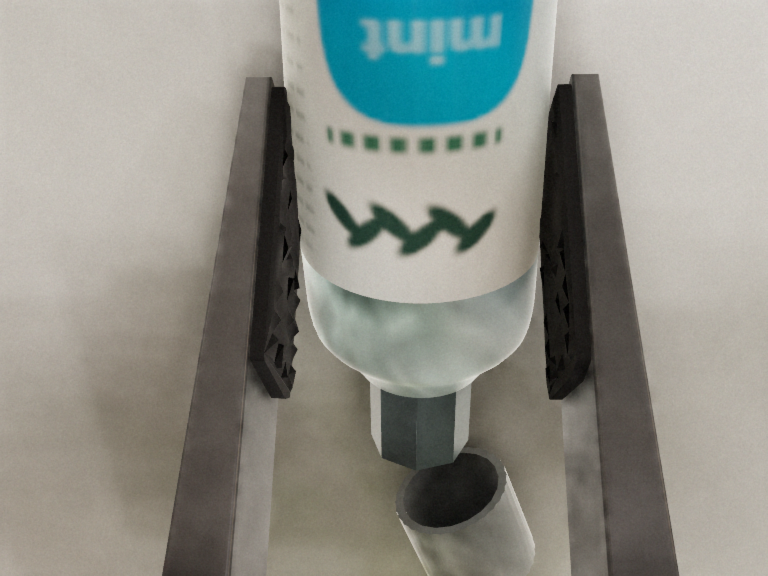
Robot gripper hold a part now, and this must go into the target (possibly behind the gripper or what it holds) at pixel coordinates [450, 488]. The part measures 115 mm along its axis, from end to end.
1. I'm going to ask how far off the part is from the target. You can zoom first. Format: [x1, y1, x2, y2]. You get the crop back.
[150, 106, 620, 576]
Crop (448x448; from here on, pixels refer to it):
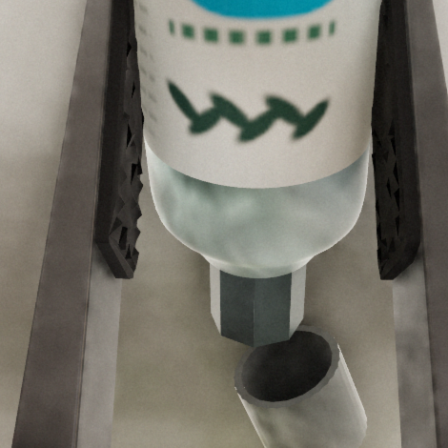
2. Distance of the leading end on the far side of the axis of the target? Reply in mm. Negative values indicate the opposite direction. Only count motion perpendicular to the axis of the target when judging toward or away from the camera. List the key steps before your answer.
Leading end at [256, 315], target at [286, 364]
Gap along the axis ≈ 14.9 mm
Pushed straight in, it lands at [279, 365]
Its miss has a component of 2.4 px away from the camera
Scale that way ≈ 3.06 px/mm
Offset = 2.4 / 3.06 = 0.8 mm
Final answer: 0.8
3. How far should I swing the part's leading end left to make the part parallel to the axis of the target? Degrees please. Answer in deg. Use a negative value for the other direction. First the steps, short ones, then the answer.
Leading end at [256, 315]
50 mm back along its center line: [256, 102]
If it were straight, that would be at [166, 115]
The difference has a component of 87.0 px right
At about 5.47 px/mm, that's 87.0 / 5.47 = 15.9 mm
Its tail end leans asin(15.9 / 50) = 19° that way, so its leading end points left
Final answer: -19
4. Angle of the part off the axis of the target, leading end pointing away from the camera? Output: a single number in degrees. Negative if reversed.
6
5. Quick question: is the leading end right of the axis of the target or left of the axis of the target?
Left
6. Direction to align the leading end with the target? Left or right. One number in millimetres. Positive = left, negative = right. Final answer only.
-1.4
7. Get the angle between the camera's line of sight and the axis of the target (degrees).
49
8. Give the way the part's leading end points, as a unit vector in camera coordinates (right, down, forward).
[0.02, 0.86, 0.50]
